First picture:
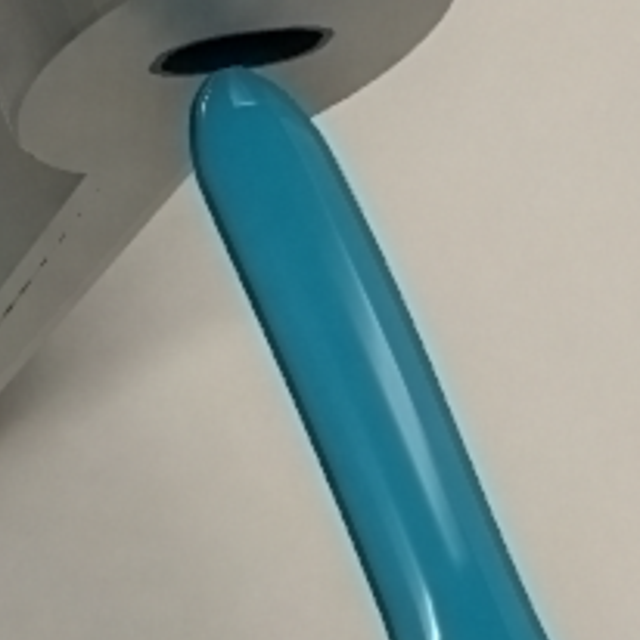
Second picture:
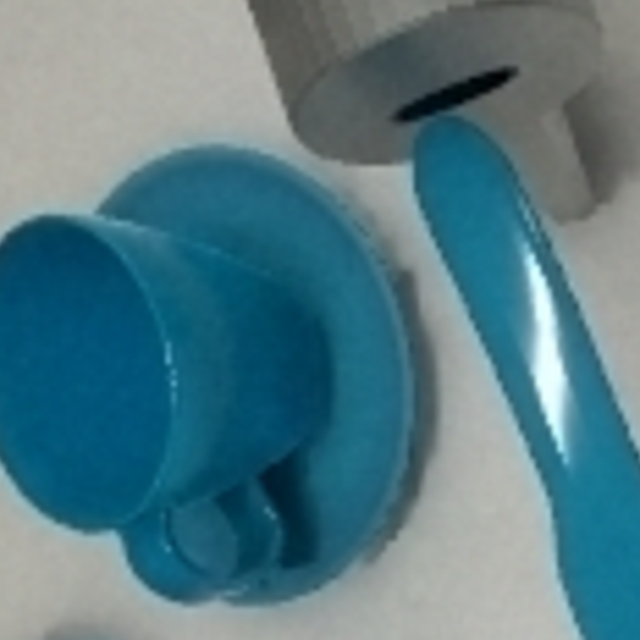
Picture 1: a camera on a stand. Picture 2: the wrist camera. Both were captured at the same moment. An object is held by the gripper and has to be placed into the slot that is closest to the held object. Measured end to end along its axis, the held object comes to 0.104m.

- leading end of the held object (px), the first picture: (223, 73)
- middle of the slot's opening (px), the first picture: (242, 51)
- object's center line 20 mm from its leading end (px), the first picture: (328, 313)
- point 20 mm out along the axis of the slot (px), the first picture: (341, 281)
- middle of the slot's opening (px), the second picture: (454, 95)
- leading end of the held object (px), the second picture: (435, 120)
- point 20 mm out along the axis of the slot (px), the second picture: (512, 265)
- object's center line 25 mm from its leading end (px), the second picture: (527, 327)
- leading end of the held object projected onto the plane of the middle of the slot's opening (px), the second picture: (429, 103)
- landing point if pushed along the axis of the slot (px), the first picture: (214, 50)

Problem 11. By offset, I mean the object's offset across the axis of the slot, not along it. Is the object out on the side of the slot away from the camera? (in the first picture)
No

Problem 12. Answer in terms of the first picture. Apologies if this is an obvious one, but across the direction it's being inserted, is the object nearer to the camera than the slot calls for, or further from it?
nearer

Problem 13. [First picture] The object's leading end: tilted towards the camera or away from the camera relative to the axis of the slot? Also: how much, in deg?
7° towards

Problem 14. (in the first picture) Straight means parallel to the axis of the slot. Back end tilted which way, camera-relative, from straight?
Away from the camera.

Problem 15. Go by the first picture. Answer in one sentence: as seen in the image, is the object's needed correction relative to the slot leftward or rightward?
Its needed correction is rightward.

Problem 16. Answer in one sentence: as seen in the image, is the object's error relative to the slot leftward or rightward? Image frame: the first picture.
Its error is leftward.
